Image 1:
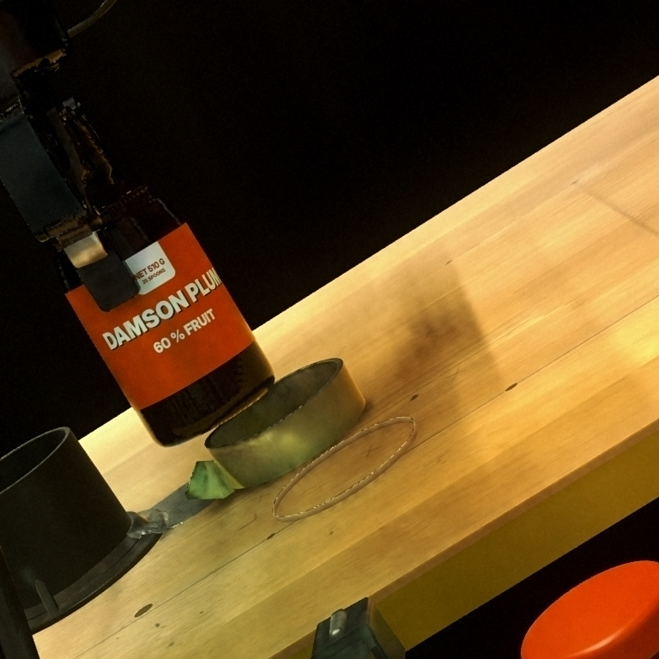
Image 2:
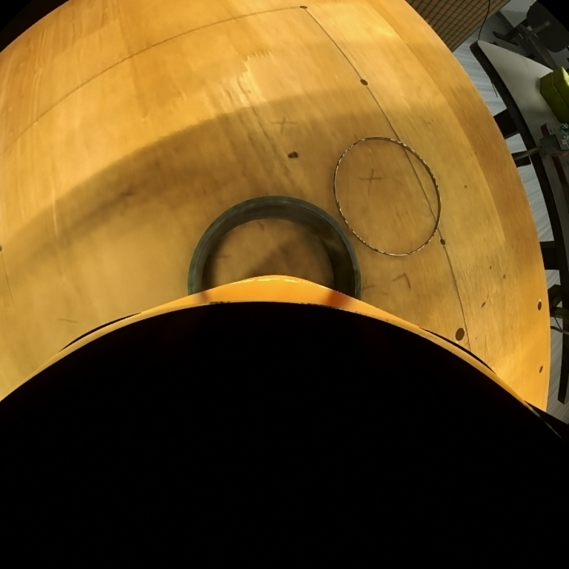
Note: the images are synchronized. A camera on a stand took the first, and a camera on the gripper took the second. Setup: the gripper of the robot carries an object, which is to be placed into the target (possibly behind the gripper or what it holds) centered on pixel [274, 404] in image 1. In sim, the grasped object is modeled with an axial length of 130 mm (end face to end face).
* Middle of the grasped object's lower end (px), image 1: (220, 416)
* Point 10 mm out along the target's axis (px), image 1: (264, 387)
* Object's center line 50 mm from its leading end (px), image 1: (170, 333)
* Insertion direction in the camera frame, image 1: [0.53, 0.82, 0.20]
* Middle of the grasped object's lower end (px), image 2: (276, 356)
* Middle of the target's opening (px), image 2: (277, 284)
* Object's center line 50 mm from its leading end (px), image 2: (273, 415)
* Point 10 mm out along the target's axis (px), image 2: (279, 285)
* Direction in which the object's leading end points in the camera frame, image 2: [-0.02, -0.05, 1.00]
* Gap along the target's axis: 6 mm
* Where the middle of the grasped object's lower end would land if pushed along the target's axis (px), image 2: (274, 351)
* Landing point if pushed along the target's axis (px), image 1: (227, 426)

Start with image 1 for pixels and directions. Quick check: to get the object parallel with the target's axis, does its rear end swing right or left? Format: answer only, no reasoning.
Left

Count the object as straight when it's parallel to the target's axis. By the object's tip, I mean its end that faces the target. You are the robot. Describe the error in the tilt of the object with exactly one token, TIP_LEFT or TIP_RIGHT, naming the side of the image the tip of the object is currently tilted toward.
TIP_LEFT

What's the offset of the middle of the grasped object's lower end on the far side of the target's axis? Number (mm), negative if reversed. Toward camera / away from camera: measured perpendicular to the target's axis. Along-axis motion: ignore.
17

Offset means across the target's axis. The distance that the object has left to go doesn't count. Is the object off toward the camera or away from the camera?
away from the camera

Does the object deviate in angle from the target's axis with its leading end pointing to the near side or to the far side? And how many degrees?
Near side, 5.4°

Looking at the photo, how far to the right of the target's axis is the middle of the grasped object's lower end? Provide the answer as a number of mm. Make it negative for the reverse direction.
-26

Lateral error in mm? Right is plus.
-26 mm

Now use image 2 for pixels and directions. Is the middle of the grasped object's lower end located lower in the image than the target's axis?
Yes
